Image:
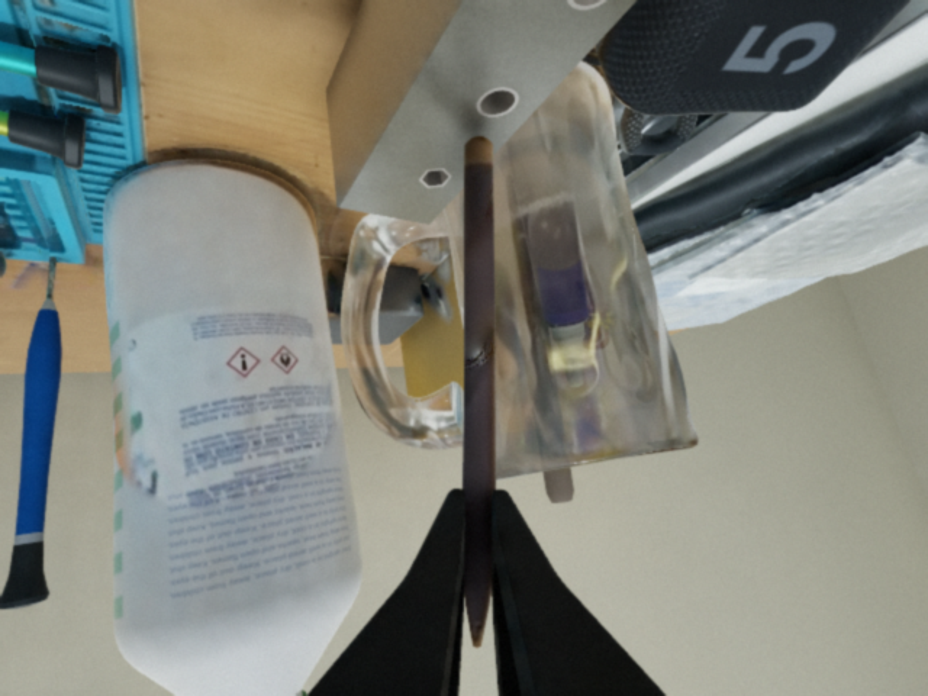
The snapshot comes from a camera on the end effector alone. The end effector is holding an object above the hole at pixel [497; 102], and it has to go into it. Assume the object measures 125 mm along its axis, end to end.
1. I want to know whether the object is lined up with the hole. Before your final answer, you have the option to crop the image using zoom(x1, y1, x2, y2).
zoom(350, 0, 560, 210)
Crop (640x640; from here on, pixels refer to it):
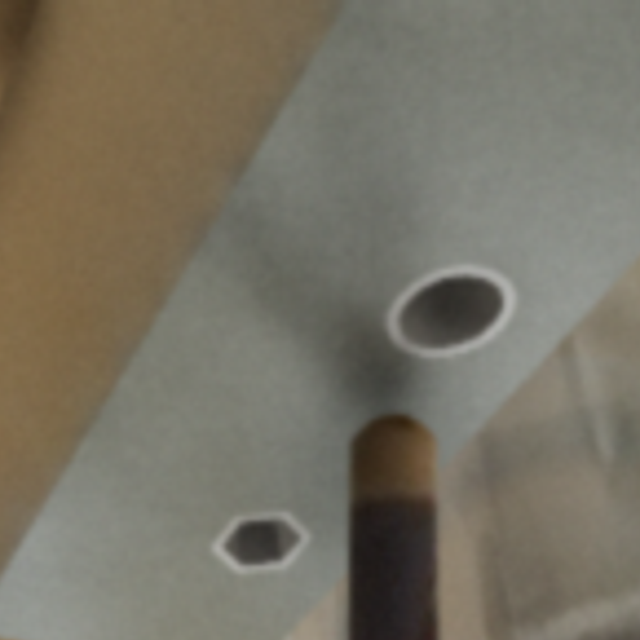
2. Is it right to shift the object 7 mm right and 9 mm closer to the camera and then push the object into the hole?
No. Tilt the object's back end 10 deg right, pivoting on its leading end. Then make that move, and slide it straight in.
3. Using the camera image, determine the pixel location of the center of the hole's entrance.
(450, 312)
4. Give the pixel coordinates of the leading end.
(393, 433)
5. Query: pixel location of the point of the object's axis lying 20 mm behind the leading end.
(393, 629)
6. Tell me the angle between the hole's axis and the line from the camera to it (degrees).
48 deg
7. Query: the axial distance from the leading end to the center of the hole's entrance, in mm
3 mm
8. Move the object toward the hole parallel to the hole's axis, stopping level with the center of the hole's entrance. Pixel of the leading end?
(388, 407)
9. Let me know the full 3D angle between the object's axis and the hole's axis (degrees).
10 deg
